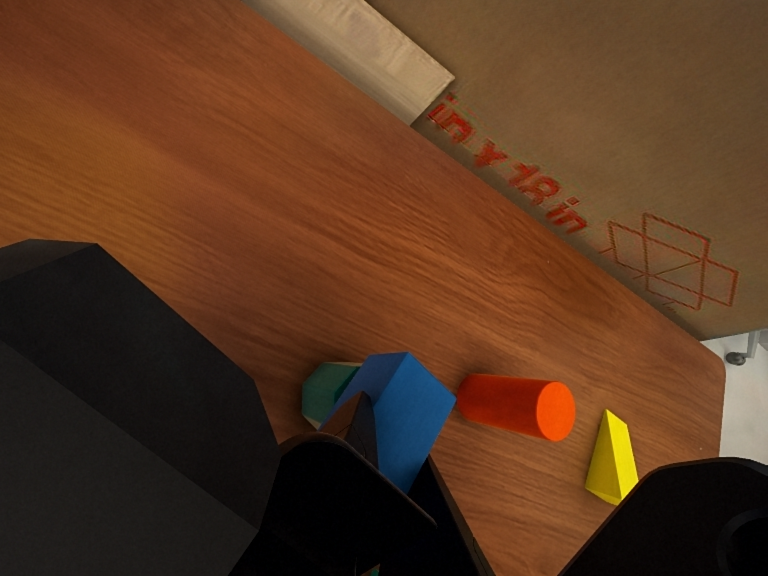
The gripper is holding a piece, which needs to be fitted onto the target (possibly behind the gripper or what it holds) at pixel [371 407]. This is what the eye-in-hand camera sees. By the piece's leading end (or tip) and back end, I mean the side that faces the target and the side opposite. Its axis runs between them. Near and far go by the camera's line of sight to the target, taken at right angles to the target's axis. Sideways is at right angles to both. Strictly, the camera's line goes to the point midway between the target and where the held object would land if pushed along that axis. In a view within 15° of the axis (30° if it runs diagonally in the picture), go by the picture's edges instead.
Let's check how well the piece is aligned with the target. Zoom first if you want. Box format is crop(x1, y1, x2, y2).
crop(180, 296, 460, 576)
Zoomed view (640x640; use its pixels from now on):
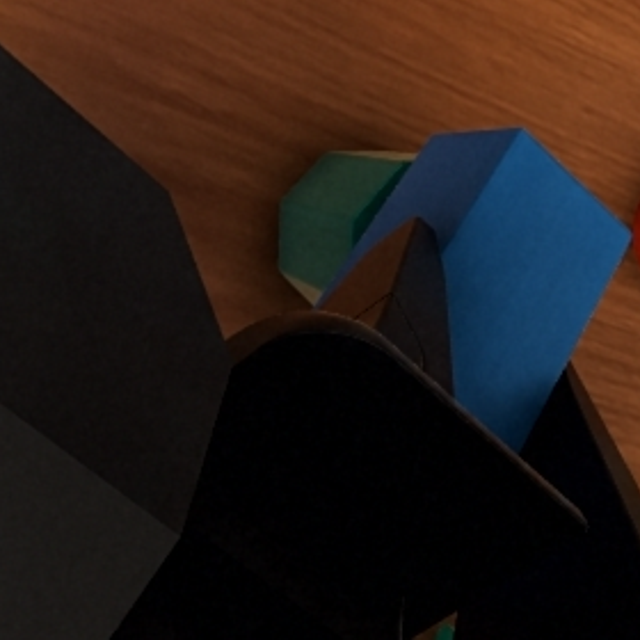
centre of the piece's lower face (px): (394, 320)
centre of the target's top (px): (438, 255)
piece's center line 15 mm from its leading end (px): (438, 332)
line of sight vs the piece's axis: 28°
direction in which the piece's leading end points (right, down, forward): [-0.52, 0.17, 0.83]
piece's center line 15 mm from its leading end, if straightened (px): (434, 339)
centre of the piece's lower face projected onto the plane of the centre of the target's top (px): (372, 311)
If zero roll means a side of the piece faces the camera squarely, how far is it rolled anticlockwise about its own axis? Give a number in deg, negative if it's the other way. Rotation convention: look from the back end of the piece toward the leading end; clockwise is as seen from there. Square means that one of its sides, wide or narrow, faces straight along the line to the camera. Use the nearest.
-21
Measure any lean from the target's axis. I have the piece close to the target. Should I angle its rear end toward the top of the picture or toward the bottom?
Bottom
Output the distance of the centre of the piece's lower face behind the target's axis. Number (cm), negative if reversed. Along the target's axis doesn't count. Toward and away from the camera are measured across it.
-0.90
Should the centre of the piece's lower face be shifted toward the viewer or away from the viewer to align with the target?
away
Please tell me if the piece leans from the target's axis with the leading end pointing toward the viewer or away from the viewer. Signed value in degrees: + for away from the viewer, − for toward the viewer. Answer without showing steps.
-1
